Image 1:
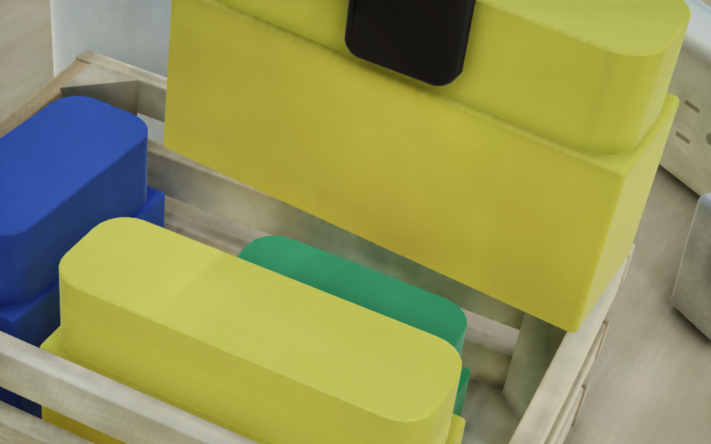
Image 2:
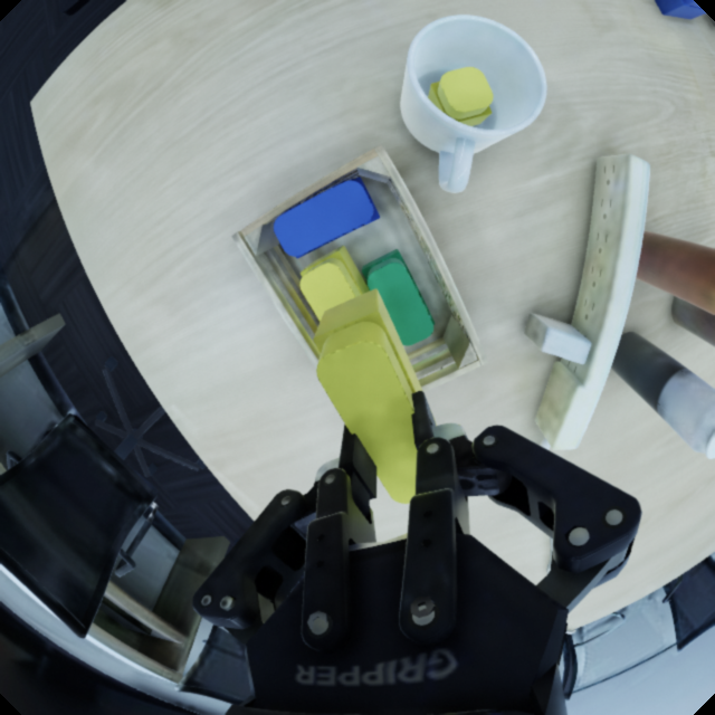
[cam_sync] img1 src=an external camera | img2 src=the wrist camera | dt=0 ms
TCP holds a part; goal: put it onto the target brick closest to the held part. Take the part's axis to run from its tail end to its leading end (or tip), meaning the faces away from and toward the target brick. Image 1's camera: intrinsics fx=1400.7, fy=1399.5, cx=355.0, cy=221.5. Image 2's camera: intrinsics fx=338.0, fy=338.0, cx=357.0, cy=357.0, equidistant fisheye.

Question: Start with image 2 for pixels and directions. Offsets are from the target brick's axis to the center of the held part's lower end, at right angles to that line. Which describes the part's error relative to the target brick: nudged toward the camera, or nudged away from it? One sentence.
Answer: It's nudged away from the camera.

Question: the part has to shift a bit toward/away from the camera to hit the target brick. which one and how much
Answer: toward, 22.9 mm

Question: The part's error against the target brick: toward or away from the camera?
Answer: Away

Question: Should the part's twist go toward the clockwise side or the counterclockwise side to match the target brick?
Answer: counterclockwise

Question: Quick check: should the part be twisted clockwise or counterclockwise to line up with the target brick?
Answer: counterclockwise

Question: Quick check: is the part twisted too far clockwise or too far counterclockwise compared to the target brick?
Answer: clockwise

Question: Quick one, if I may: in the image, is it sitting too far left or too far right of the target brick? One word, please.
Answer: left

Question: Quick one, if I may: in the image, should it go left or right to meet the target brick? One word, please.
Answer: right

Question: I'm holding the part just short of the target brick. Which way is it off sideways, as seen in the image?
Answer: Left.
